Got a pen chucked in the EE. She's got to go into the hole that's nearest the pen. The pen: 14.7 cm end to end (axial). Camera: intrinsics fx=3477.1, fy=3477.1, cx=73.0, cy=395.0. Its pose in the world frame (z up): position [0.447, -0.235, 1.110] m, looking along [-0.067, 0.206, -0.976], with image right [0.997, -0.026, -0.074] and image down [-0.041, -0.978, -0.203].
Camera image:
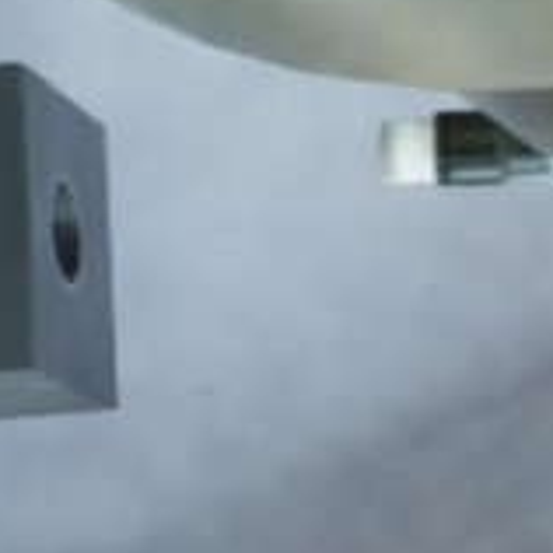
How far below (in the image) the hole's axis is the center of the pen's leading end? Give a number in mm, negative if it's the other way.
-4.8
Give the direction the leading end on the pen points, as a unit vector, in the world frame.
[-0.99, 0.05, -0.11]
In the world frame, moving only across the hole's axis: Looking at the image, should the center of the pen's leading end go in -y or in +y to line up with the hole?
-y
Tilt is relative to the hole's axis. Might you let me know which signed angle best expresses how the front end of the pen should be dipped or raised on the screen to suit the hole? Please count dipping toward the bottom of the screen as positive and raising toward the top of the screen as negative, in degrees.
+4.2°
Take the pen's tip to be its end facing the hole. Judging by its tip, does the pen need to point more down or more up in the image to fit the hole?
down
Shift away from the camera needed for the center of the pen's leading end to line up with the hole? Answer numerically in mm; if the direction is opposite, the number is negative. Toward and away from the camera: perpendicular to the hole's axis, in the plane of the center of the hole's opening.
-1.5
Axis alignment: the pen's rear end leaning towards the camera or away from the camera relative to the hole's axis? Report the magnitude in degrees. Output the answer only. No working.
4.7° away
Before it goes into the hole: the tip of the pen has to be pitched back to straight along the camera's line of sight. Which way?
Away from the lens
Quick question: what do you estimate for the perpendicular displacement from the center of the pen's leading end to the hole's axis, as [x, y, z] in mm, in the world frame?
[0.0, -5.0, 0.2]
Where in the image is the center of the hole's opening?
(66, 232)
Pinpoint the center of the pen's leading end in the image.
(381, 150)
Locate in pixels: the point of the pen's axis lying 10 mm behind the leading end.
(486, 147)
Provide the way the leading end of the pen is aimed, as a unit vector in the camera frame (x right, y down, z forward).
[-0.98, 0.02, 0.18]
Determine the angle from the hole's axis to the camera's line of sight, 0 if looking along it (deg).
74.5
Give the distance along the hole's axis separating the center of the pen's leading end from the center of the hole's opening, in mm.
31.5
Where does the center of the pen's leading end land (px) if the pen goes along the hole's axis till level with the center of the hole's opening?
(65, 183)
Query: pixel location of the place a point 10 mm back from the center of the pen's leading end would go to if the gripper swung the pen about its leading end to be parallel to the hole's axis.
(485, 140)
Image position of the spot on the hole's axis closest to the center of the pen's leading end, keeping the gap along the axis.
(383, 200)
